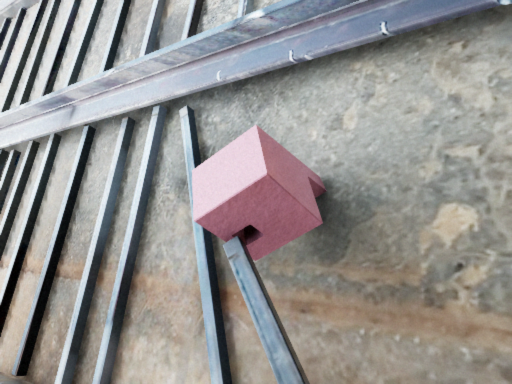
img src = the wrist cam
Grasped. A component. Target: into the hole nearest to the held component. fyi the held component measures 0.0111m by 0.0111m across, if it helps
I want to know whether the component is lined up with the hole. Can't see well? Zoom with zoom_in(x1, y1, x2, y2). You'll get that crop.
zoom_in(180, 200, 280, 300)
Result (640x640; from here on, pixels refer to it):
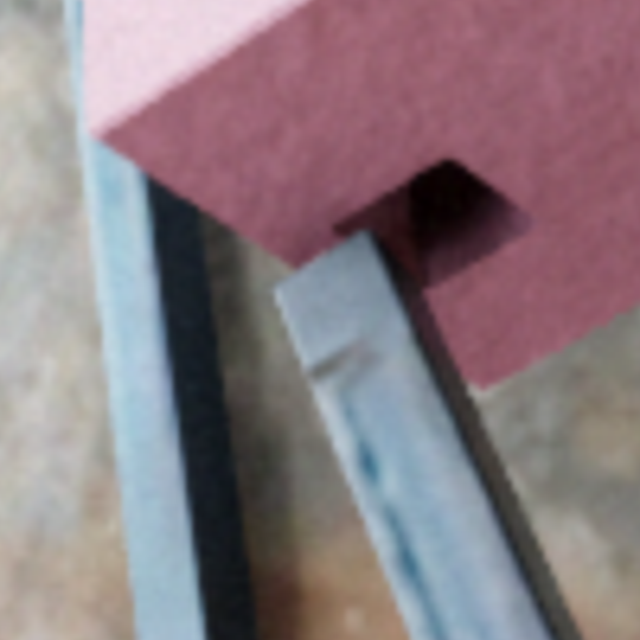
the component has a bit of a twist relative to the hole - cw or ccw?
cw
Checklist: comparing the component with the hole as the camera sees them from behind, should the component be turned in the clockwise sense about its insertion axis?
No
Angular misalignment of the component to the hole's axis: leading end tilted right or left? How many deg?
Left, 12°
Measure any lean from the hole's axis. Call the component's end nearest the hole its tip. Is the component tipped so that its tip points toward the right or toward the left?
Its tip points toward the left.
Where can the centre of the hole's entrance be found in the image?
(436, 226)
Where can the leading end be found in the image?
(346, 285)
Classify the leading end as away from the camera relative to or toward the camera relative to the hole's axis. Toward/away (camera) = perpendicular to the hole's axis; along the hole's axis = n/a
Away
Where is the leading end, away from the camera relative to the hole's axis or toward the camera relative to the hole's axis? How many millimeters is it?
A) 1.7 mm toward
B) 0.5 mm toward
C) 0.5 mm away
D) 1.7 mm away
D
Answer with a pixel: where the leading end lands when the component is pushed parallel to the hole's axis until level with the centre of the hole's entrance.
(342, 251)
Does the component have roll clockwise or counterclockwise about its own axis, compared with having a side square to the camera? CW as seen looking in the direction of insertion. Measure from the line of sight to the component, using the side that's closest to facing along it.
Counterclockwise
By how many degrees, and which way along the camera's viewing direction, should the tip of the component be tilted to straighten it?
7° toward the camera
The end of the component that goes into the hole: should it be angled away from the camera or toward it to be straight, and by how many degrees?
Toward the camera, 7°
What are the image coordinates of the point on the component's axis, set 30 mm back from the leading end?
(447, 521)
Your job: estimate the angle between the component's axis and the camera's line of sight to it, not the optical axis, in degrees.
47°
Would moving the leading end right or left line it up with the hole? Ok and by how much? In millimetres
Right, 9.2 mm
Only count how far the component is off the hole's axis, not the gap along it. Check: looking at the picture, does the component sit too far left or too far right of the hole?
Too far left
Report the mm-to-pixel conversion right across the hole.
10.6
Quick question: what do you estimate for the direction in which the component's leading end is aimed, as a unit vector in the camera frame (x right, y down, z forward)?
[-0.33, -0.57, 0.75]
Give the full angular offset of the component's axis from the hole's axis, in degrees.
14°
